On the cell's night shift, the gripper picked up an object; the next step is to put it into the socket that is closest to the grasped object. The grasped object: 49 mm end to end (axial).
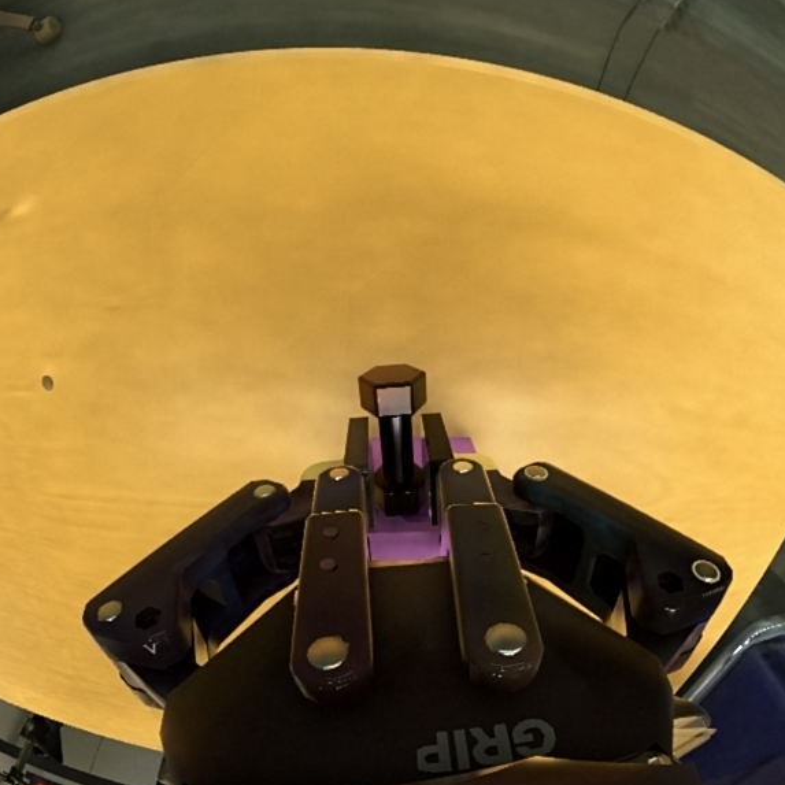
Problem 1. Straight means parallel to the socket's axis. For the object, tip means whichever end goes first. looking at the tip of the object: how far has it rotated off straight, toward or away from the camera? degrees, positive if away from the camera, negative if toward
+2°
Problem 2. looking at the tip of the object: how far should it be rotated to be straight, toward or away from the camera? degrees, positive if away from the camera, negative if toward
-2°
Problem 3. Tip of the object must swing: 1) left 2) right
1
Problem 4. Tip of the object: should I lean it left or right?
Left.
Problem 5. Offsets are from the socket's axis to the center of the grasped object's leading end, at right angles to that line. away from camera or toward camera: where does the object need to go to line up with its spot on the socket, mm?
away from camera, 3 mm
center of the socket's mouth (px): (423, 501)
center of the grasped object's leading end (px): (400, 502)
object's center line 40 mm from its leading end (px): (393, 400)
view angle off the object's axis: 54°
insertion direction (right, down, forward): [-0.01, 0.87, 0.50]
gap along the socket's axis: 1 mm
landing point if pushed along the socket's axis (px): (400, 505)
